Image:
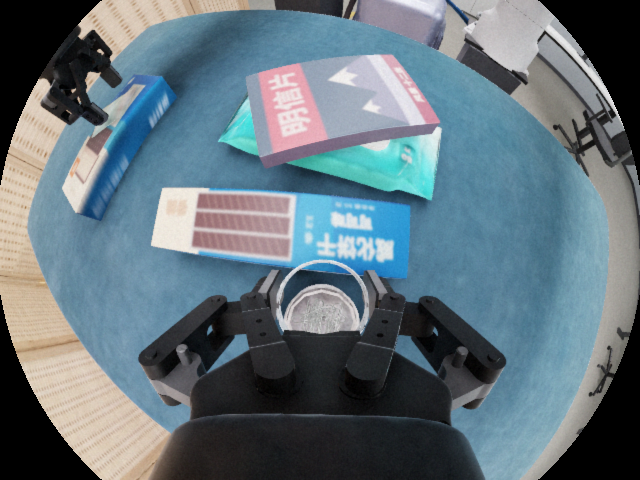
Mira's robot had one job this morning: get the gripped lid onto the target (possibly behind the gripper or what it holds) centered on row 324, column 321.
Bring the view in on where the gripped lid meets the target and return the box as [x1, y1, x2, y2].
[200, 180, 400, 380]
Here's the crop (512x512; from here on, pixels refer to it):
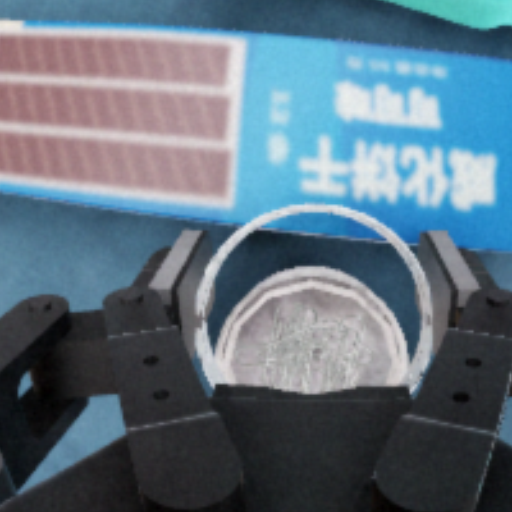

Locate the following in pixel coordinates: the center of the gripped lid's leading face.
[314, 319]

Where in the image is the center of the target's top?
[311, 371]

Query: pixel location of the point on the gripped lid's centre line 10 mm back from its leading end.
[314, 323]

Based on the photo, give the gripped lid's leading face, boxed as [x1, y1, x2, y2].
[206, 212, 421, 423]

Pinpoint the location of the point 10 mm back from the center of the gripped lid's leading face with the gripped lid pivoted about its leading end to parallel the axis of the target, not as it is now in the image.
[314, 325]

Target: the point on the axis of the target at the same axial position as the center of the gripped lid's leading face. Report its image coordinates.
[311, 379]

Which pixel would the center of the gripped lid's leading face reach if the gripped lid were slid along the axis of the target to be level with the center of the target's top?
[313, 315]

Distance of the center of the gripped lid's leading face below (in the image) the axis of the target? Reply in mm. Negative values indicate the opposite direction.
-16

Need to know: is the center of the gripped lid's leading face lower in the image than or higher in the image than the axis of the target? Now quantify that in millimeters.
higher, 16 mm

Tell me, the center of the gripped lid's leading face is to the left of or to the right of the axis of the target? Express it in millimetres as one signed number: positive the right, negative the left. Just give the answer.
+1

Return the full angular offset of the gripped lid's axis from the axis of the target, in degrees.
2°
